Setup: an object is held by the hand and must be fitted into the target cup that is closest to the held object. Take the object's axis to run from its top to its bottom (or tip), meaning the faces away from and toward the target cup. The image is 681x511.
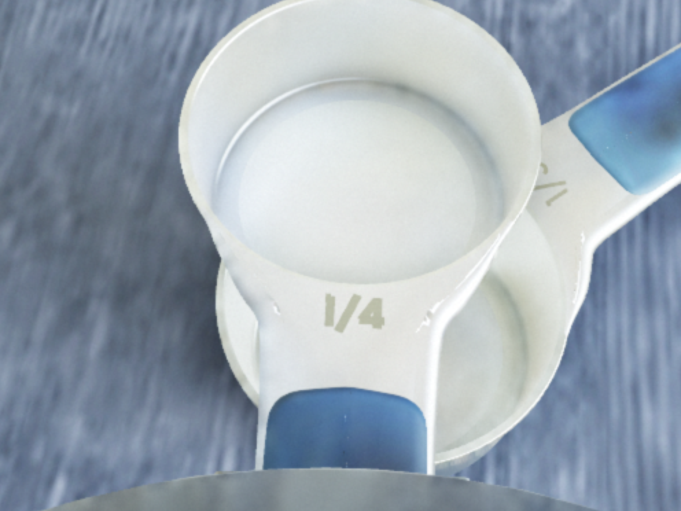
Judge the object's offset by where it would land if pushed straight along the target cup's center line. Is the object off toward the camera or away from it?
away
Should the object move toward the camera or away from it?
toward
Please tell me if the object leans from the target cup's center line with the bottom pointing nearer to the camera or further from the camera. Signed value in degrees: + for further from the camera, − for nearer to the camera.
-1
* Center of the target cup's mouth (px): [392, 290]
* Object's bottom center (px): [357, 200]
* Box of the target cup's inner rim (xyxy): [225, 147, 562, 457]
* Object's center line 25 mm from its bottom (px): [360, 126]
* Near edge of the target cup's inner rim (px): [388, 459]
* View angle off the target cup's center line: 24 deg
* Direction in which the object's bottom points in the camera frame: [0.00, 0.55, 0.84]
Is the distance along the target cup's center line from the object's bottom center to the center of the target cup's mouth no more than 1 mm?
No
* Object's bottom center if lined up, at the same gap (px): [394, 264]
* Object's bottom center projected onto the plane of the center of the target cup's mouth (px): [357, 228]
